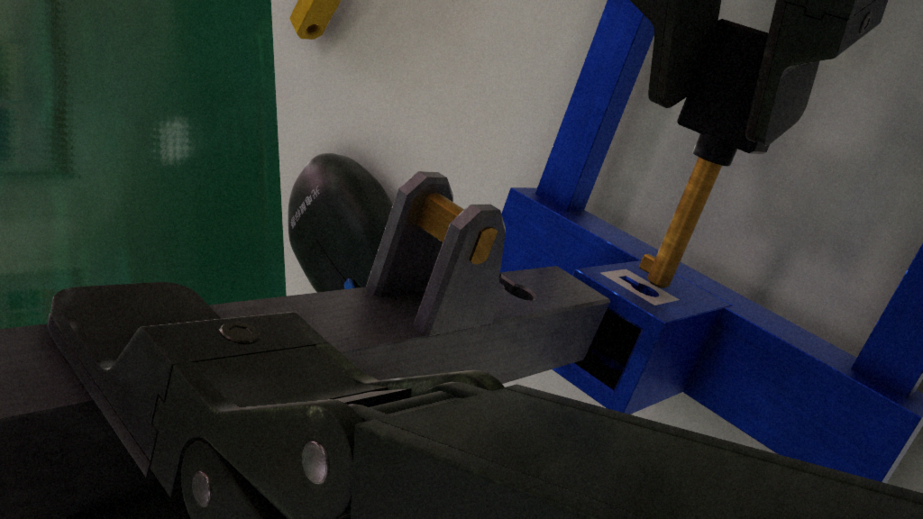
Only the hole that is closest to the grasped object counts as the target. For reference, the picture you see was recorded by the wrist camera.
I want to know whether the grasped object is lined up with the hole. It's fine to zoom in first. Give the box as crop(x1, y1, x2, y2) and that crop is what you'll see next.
crop(450, 150, 760, 460)
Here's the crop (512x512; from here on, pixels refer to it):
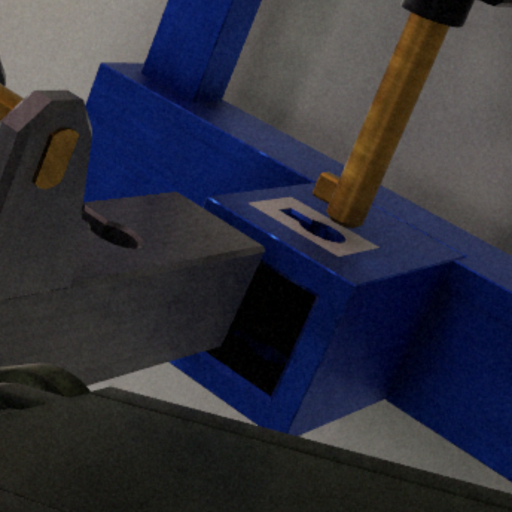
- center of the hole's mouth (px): (243, 317)

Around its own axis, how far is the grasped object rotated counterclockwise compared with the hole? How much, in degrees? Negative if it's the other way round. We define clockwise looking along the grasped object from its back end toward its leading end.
-1.0

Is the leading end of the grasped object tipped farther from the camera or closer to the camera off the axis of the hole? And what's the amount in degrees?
farther, 0.9°
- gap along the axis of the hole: 11 mm
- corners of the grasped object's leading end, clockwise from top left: (175, 189), (268, 247), (221, 349), (133, 287)
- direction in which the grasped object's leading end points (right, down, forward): [0.64, -0.06, 0.76]
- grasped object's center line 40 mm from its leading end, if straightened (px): (47, 299)
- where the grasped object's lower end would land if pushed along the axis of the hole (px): (233, 261)
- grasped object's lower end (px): (198, 268)
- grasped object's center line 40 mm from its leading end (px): (51, 298)
